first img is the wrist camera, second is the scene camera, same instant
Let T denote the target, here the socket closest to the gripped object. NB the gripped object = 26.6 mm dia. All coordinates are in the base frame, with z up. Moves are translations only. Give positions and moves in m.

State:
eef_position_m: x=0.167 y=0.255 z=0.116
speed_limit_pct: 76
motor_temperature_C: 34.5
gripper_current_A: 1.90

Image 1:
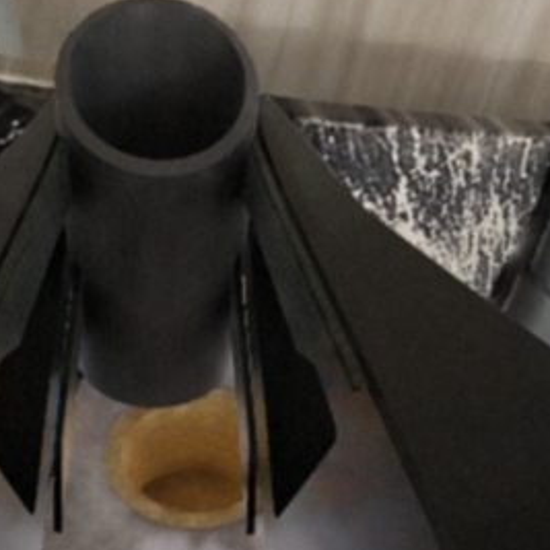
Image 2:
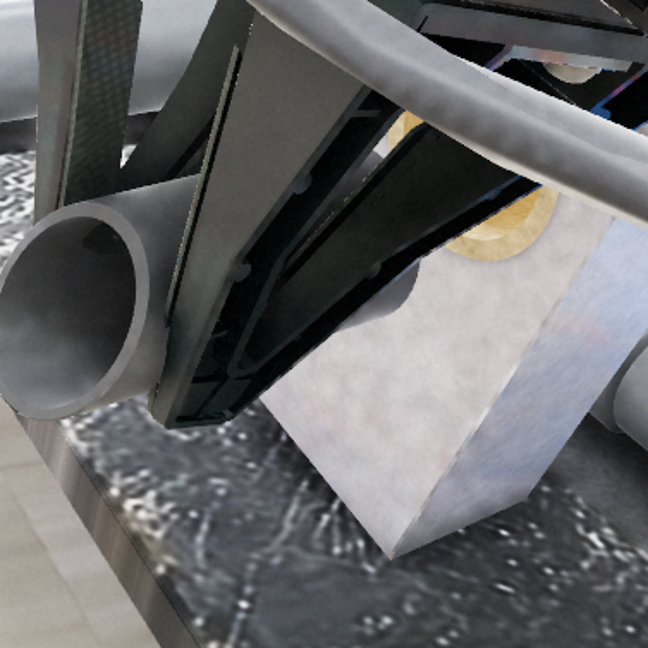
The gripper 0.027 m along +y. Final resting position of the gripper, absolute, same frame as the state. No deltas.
x=0.167 y=0.282 z=0.116
